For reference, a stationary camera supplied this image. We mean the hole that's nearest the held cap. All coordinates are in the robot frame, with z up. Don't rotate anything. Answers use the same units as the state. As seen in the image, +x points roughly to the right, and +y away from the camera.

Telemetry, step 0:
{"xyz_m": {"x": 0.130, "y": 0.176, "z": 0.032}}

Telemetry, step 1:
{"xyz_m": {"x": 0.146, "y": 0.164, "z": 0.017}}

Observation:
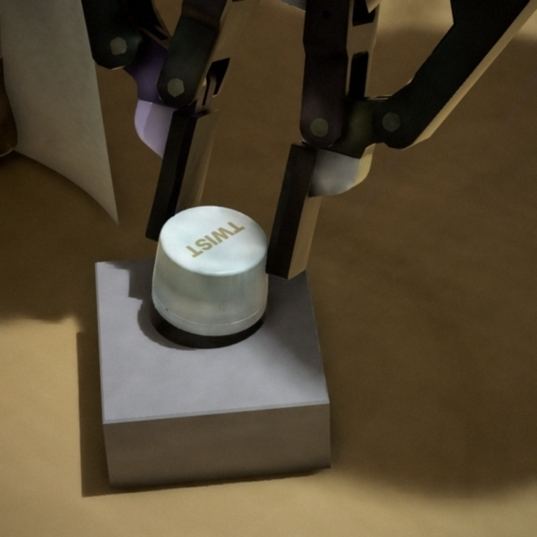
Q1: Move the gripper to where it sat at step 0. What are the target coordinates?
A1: {"x": 0.130, "y": 0.176, "z": 0.032}
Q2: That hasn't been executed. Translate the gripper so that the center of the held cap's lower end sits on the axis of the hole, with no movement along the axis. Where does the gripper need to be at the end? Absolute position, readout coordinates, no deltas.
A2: {"x": 0.146, "y": 0.163, "z": 0.017}
